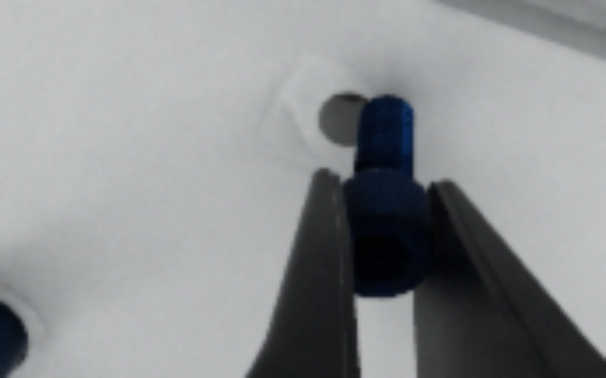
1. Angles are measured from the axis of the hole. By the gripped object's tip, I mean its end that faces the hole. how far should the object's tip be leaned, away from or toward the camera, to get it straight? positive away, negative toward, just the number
+4°
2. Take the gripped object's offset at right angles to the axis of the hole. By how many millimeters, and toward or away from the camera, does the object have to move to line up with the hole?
2 mm away from the camera.
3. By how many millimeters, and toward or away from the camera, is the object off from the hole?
2 mm toward the camera.
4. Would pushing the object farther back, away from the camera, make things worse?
No
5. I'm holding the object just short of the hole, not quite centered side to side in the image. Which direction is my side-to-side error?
Rightward.
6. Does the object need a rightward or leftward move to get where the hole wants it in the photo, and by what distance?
Leftward, 6 mm
